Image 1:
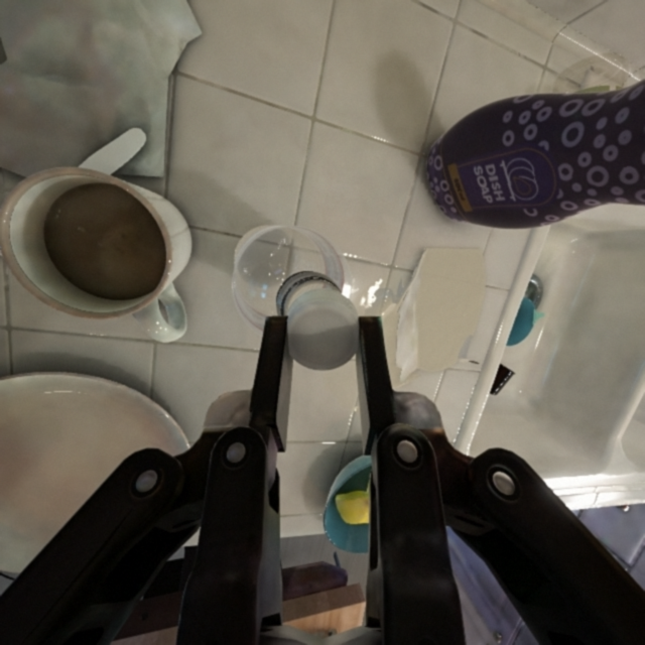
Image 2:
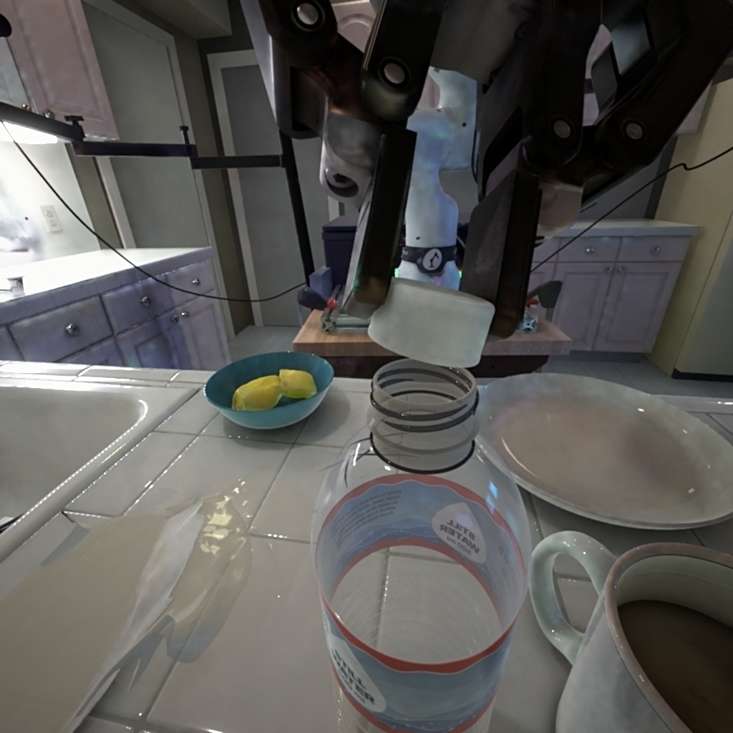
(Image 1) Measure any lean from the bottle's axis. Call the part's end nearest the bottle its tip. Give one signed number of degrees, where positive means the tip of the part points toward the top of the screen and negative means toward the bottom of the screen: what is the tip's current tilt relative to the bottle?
5
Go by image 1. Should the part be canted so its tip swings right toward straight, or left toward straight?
Left
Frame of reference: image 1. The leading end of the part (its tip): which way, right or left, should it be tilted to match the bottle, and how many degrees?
Left, 15°
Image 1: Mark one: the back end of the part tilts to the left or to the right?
left
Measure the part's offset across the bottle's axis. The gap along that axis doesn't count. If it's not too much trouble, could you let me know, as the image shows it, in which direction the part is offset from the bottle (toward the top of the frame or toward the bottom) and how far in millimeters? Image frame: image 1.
Toward the bottom of the frame, 2 mm
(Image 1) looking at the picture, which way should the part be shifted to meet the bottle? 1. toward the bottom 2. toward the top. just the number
2
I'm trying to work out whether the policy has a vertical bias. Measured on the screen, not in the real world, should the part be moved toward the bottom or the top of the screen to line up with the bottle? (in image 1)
Top
